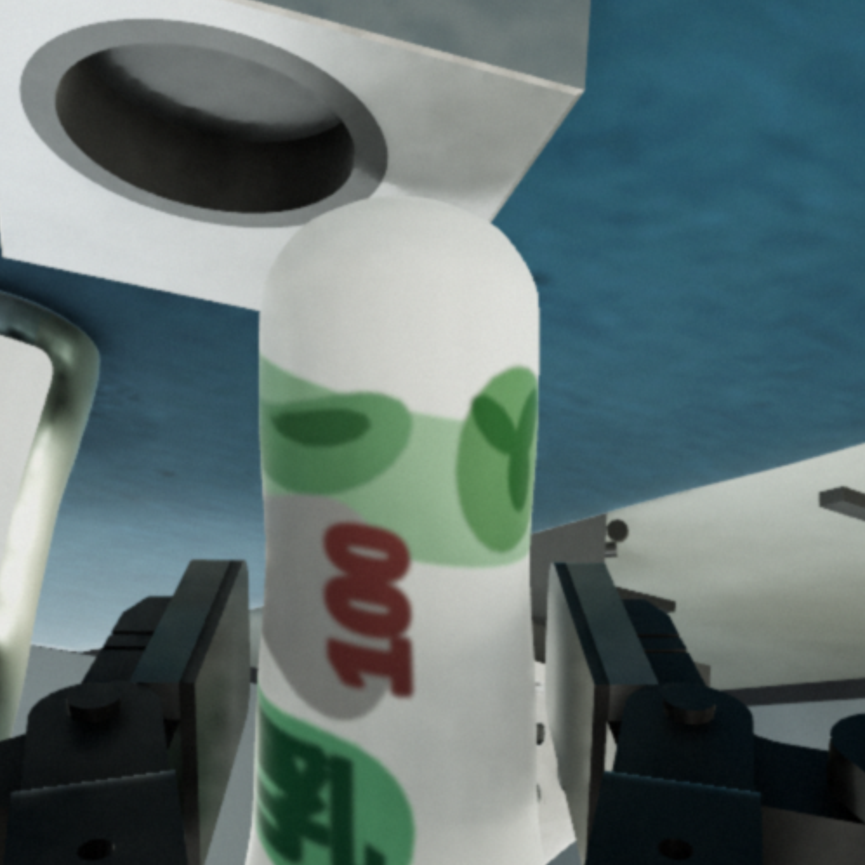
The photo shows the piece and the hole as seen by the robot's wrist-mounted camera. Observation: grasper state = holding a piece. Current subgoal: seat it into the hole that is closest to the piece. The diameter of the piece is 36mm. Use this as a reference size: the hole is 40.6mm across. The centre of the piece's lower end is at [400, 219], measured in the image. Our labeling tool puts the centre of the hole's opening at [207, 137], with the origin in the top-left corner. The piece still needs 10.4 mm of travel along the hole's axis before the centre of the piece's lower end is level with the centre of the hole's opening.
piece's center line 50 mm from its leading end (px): [397, 603]
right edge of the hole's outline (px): [354, 165]
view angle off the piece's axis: 70°
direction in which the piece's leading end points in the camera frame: [0.00, -0.98, 0.21]
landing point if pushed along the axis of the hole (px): [409, 152]
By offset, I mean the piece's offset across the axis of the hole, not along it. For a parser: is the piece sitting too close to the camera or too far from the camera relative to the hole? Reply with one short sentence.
It is too close to the camera.
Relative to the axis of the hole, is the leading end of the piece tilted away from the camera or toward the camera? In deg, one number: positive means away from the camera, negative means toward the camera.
-8
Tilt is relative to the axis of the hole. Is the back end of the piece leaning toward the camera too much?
No
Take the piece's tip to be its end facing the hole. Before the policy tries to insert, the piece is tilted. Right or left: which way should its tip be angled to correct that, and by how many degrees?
Right, 7 degrees
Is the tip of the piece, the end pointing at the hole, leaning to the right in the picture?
No
